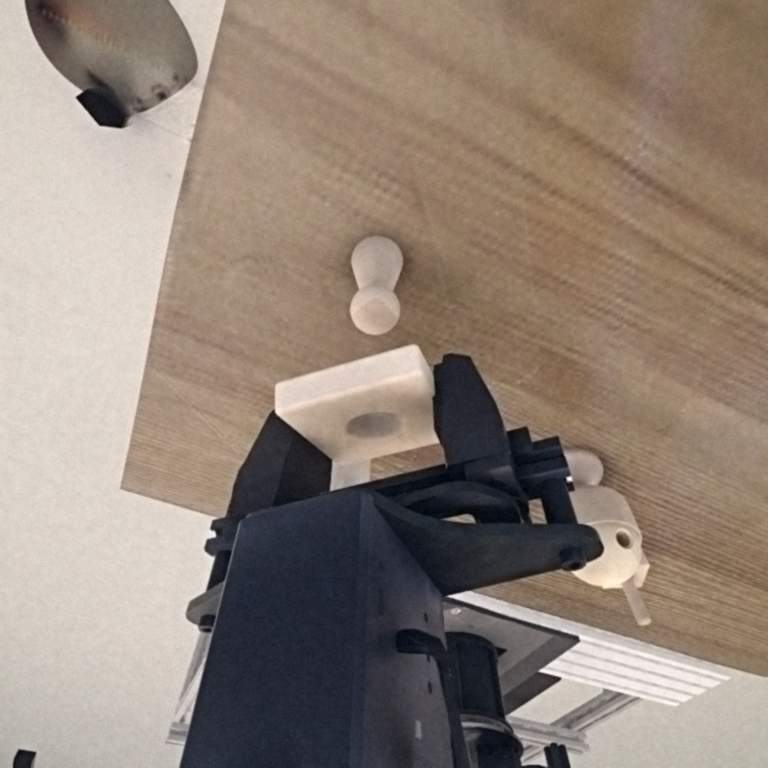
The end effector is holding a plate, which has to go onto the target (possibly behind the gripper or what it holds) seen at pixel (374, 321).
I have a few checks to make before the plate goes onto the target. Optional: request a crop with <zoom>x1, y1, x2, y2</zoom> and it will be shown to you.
<zoom>200, 260, 510, 570</zoom>
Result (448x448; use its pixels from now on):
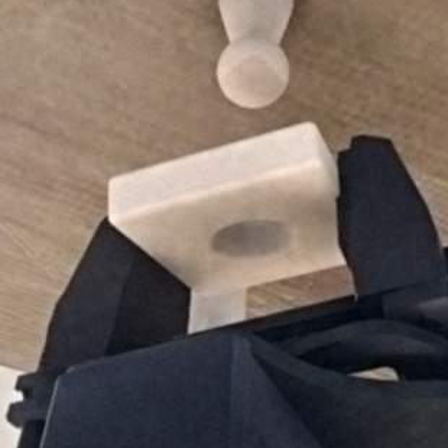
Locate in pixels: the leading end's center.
[247, 199]
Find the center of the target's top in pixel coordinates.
[252, 88]
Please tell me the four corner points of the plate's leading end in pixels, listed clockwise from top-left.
[105, 176], [313, 115], [366, 219], [199, 261]
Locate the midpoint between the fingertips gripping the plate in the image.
[258, 198]
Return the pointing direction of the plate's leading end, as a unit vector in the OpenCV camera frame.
[-0.11, -0.85, 0.52]
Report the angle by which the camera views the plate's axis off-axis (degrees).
60
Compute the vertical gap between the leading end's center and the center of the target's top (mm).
44
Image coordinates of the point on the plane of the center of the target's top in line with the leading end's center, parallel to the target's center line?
[251, 100]
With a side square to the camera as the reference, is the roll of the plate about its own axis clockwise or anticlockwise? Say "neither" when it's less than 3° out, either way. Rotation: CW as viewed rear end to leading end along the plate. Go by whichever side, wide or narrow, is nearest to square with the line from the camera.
Anticlockwise
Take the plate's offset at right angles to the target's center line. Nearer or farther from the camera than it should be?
farther
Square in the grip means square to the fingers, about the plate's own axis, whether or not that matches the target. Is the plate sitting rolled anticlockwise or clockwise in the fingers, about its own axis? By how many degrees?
2° clockwise
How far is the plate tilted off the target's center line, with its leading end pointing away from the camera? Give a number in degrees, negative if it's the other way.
-22
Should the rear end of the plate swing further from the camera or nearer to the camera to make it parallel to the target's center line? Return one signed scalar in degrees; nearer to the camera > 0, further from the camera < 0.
+22
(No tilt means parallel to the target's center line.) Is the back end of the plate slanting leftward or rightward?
It slants rightward.
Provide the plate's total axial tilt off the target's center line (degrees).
23
